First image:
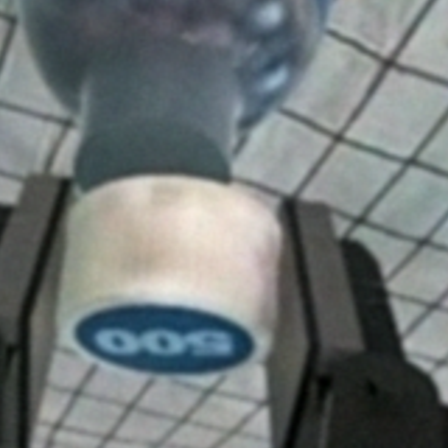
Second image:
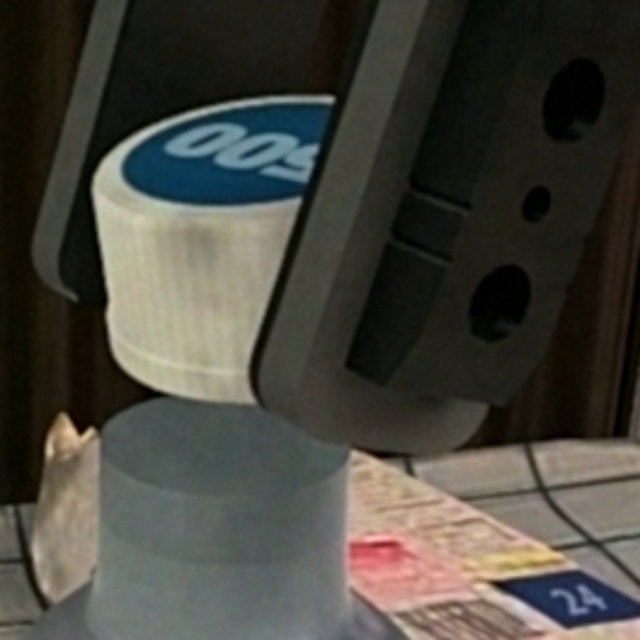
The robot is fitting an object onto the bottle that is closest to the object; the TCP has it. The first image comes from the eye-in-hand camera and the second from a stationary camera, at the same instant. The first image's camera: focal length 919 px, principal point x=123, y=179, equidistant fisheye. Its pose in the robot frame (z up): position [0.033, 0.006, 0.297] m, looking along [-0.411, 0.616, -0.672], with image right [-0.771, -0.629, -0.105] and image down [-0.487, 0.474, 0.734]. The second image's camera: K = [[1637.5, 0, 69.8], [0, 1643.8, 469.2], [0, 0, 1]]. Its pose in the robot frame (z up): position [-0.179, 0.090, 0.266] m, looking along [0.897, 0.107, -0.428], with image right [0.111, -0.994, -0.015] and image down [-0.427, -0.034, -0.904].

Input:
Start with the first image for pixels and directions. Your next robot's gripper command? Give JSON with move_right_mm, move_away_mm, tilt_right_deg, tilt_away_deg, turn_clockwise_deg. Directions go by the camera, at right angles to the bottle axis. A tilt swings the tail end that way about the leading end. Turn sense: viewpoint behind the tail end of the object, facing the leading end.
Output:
{"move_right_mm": -4.1, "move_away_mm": 2.5, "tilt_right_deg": -1, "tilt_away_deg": -10, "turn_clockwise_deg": 0}
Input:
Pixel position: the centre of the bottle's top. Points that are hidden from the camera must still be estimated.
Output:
x=151, y=176
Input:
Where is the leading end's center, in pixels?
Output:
x=173, y=234
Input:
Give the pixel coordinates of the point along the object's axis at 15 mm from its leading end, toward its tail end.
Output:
x=165, y=329
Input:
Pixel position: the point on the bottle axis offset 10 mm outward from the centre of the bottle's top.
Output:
x=146, y=225
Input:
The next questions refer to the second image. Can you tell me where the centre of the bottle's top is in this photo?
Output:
x=224, y=440
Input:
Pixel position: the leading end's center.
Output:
x=275, y=322
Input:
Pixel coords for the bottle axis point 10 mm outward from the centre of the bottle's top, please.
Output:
x=227, y=346
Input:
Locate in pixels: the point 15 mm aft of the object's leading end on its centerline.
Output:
x=260, y=172
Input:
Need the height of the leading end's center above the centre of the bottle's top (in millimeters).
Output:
13.3 mm
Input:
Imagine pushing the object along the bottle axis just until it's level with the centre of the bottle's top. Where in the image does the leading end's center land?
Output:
x=270, y=450
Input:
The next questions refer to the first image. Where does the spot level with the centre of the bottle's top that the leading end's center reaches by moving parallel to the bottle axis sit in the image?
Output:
x=179, y=168
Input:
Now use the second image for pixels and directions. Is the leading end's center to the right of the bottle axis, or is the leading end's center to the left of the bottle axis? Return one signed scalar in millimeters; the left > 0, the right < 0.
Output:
-4.5
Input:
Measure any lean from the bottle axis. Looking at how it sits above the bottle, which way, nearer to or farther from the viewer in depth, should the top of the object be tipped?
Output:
Away from the viewer
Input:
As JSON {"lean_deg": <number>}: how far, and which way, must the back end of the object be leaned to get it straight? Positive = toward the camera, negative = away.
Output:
{"lean_deg": -6}
